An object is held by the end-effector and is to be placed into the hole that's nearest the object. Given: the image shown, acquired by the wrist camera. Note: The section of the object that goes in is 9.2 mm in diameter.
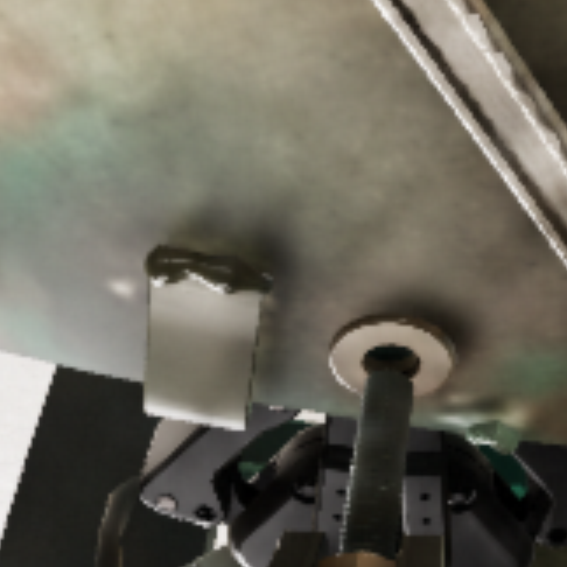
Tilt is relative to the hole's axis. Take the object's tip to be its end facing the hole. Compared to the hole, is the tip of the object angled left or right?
Right.
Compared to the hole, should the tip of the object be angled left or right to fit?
Left.
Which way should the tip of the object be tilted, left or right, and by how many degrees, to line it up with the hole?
Left, 3 degrees
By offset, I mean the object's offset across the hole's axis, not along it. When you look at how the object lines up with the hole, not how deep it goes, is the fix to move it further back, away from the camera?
Yes
